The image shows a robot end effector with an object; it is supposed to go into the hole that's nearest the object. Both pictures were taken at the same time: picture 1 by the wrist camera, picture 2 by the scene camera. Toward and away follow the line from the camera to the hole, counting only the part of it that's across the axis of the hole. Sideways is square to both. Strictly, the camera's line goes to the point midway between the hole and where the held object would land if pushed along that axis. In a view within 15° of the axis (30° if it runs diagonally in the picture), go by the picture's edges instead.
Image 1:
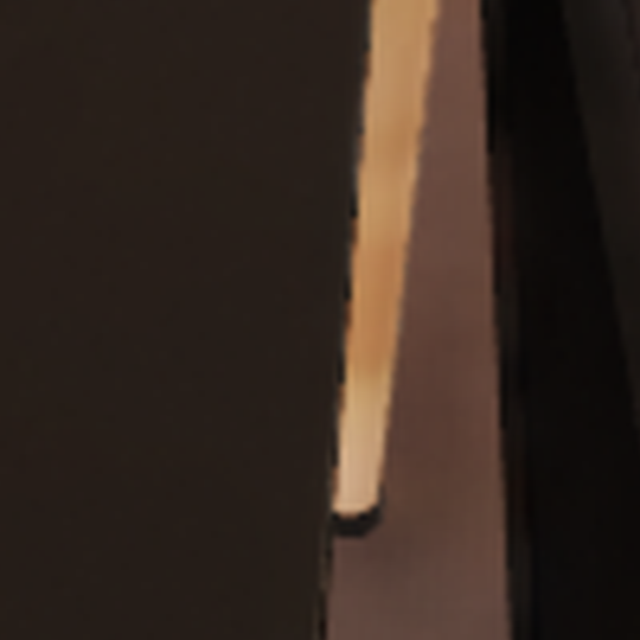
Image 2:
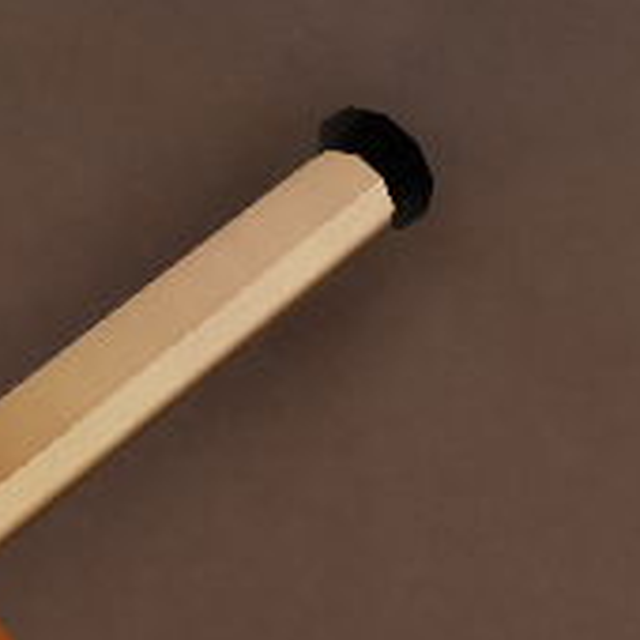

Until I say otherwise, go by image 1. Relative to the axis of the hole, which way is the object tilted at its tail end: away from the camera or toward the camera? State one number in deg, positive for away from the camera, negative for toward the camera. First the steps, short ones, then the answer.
Leading end at (351, 485)
50 mm back along its center line: (379, 158)
If it were straight, that would be at (395, 113)
The difference has a component of 46.8 px toward the camera
At about 16.22 px/mm, that's 46.8 / 16.22 = 2.9 mm
Its tail end leans asin(2.9 / 50) = 3° that way, so its leading end points away from the camera
Final answer: -3
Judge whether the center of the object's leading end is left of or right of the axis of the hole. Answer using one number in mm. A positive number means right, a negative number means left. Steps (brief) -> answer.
Leading end at (351, 485), hole at (348, 501)
Gap along the axis ≈ 1.8 mm
Pushed straight in, it lands at (349, 496)
Its miss has a component of 0.9 px right
Scale that way ≈ 15.2 px/mm
Offset = 0.9 / 15.2 = 0.1 mm
Final answer: 0.1
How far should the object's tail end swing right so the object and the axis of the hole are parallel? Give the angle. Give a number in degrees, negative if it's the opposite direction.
1
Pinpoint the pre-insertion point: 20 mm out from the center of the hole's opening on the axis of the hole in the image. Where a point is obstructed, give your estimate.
(364, 369)
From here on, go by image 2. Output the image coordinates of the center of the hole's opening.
(374, 168)
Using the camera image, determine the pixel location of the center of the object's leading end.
(347, 198)
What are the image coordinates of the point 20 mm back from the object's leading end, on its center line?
(36, 446)
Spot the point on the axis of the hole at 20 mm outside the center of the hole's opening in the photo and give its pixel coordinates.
(62, 438)
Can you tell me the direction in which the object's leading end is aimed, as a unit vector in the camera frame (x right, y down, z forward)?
[0.40, -0.40, 0.83]
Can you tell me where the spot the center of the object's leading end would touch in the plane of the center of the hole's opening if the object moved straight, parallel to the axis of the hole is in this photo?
(373, 176)
